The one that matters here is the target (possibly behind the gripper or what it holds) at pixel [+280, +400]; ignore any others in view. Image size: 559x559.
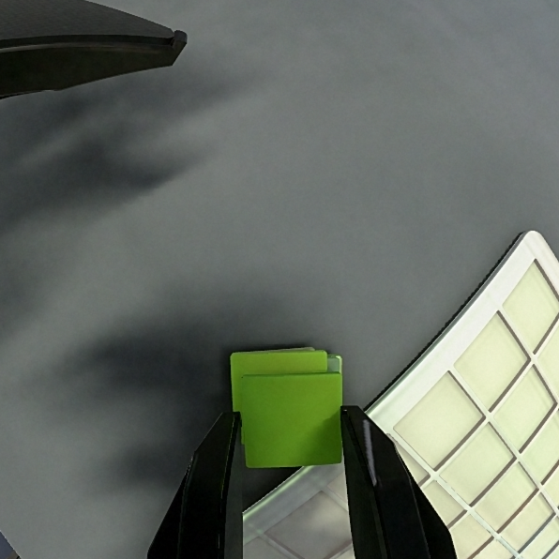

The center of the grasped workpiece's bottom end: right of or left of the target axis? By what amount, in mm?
Right, 2.7 mm

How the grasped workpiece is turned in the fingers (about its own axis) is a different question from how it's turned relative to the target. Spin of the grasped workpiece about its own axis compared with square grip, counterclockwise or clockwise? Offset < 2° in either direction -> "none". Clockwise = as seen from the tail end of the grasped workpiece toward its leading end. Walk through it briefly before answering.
Across its leading end, its midline runs from (244, 420) to (340, 416)
Square in the fingers, that would run from (244, 419) to (340, 417)
So it's rolled about 1° counterclockwise
So: none

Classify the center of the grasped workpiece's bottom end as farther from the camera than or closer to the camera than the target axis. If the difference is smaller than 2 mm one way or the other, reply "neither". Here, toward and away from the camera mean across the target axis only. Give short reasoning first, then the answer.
Leading end at (292, 419), target at (280, 400)
Gap along the axis ≈ 1.7 mm
Pushed straight on, it lands at (292, 417)
Its miss has a component of 19.0 px farther from the camera
Scale that way ≈ 3.36 px/mm
Offset = 19.0 / 3.36 = 5.7 mm
So: Farther

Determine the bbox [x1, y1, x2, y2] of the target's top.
[229, 350, 328, 444]

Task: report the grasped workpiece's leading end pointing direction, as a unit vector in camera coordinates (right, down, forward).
[-0.07, 0.06, 1.00]

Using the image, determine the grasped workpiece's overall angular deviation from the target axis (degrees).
0°
